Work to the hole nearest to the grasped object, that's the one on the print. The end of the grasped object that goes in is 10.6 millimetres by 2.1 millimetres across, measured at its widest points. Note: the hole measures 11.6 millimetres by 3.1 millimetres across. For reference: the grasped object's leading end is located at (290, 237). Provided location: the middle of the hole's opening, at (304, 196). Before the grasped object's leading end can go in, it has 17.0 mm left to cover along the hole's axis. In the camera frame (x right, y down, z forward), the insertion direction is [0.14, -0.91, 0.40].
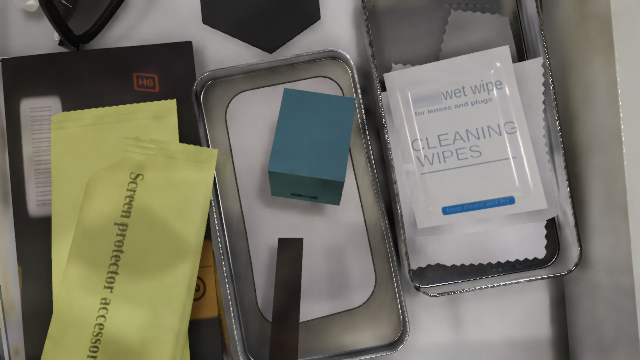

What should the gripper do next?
Swing the grasped object's rear end 6° left, pivoting on its leading end. Roll it 3° counterclockwise, as seen from its rear end. Shift the grasped object 2.7 mm right and 5.9 mm closer to the camera. Then slide it straight in.
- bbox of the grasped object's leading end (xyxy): [278, 236, 303, 239]
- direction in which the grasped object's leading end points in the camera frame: [0.03, -0.91, 0.40]
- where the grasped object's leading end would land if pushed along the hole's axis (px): (297, 200)
